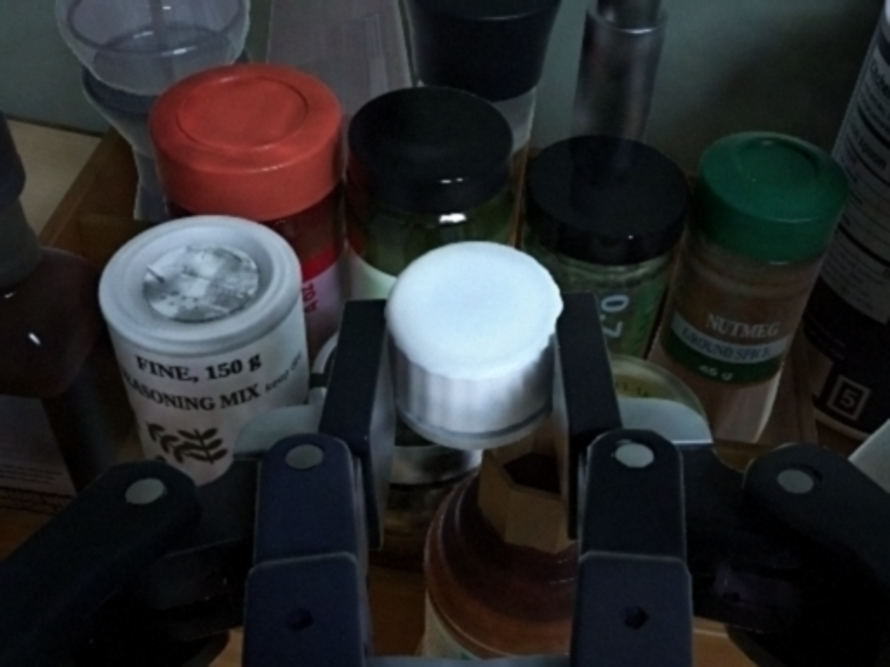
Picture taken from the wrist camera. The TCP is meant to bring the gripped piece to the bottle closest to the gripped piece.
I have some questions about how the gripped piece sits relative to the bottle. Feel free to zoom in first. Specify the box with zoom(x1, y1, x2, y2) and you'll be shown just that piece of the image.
zoom(170, 117, 720, 667)
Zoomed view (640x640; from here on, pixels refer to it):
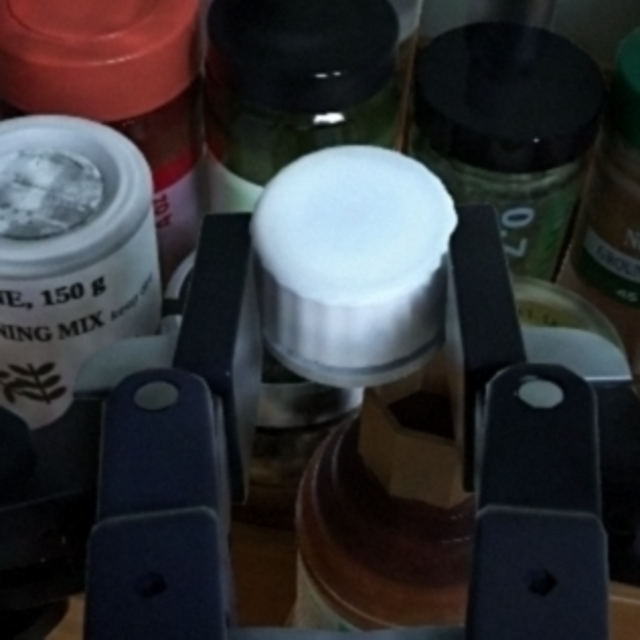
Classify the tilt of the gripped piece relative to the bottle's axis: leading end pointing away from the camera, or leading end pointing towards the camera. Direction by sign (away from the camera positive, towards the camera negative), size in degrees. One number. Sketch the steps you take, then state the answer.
If it were straight, the gripped piece would be seen about 42° from end-on
It's seen about 36° from end-on
Its top leans 42 - 36 = 6° towards the camera, so its leading end points away from the camera
Final answer: 6
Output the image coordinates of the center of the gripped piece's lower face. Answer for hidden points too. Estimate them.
(354,300)
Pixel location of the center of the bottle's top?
(442,381)
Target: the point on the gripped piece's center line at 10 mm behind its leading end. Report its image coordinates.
(353,259)
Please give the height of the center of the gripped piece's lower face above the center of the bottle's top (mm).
16.5
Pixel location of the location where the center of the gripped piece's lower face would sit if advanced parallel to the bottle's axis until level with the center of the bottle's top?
(349,371)
